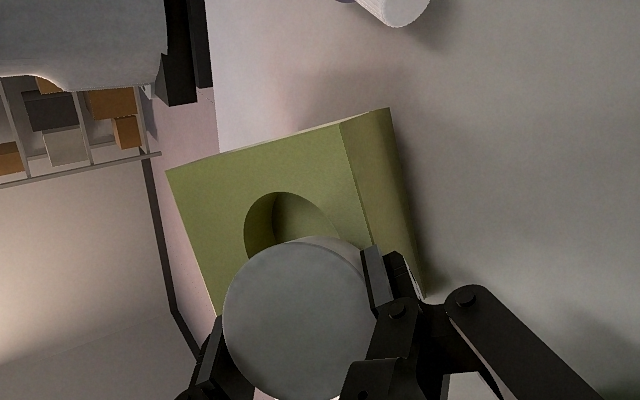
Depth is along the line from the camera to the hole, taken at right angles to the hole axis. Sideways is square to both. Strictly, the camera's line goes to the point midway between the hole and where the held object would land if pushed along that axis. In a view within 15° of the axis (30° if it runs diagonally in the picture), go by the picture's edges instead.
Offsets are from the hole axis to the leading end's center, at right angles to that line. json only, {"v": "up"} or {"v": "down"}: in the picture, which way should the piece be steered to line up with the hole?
{"v": "up"}
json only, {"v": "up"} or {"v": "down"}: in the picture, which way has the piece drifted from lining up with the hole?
{"v": "down"}
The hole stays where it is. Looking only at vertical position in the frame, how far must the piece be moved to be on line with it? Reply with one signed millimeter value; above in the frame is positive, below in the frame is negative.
+24.6 mm
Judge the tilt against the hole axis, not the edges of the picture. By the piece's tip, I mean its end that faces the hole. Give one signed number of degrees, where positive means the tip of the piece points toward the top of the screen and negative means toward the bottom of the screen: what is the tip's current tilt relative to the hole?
-2
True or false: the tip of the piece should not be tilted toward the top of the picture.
False
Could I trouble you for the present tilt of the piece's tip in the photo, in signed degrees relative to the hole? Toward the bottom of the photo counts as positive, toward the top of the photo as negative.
+2°
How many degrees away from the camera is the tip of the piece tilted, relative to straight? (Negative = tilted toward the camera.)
27°
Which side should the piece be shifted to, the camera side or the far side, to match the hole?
The far side, 7.4 mm.
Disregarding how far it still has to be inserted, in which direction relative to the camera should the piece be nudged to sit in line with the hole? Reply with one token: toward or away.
away
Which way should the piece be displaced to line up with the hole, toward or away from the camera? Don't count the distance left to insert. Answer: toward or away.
away
